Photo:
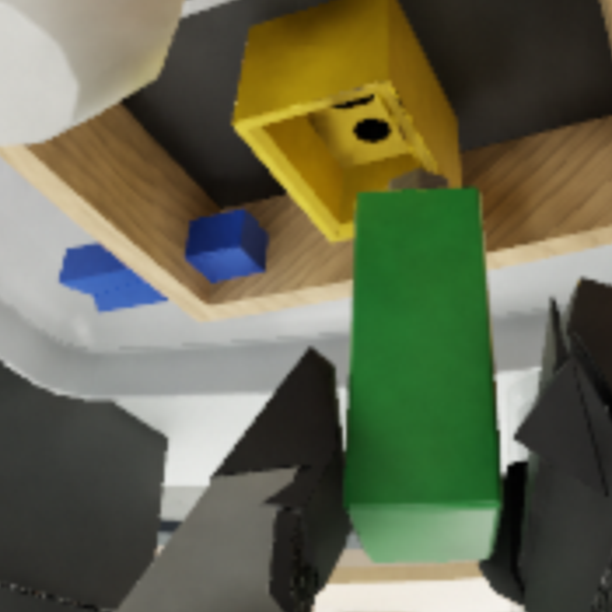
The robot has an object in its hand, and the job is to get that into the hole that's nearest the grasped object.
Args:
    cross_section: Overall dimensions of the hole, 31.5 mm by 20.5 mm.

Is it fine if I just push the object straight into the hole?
Not yet. Swing the object's rear end 4 deg away from the viewer, pivoting on its leading end. Turn it 17 deg anticlockwise, as seen from its rear end. Shift the object 11.0 mm to the left and 3.4 mm toward the viewer. Then guide it straight in.
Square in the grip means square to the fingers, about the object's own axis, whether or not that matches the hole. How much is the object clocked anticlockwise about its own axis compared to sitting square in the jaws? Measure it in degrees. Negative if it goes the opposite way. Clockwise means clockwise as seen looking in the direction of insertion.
+2
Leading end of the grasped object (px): (420, 208)
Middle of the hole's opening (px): (355, 173)
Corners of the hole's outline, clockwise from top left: (250, 130), (379, 94), (448, 210), (336, 235)
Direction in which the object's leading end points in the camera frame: [0.01, -0.72, 0.69]
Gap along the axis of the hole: 5.0 mm
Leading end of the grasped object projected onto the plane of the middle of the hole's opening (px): (419, 184)
